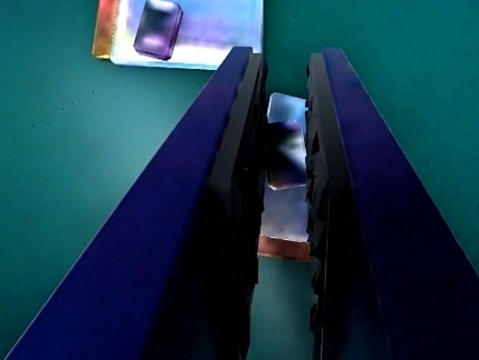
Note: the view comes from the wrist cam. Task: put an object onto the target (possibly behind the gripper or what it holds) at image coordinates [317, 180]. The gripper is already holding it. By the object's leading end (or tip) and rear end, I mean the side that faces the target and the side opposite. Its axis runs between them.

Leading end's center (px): (285, 155)
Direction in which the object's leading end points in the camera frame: [-0.02, 0.14, 0.99]
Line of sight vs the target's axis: 6.8°
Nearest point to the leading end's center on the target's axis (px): (324, 176)

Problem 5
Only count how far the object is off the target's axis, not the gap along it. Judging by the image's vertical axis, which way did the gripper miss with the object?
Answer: Up

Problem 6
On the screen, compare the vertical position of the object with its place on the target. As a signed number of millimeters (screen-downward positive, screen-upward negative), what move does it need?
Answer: +4.3 mm
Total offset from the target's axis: 0.0092 m
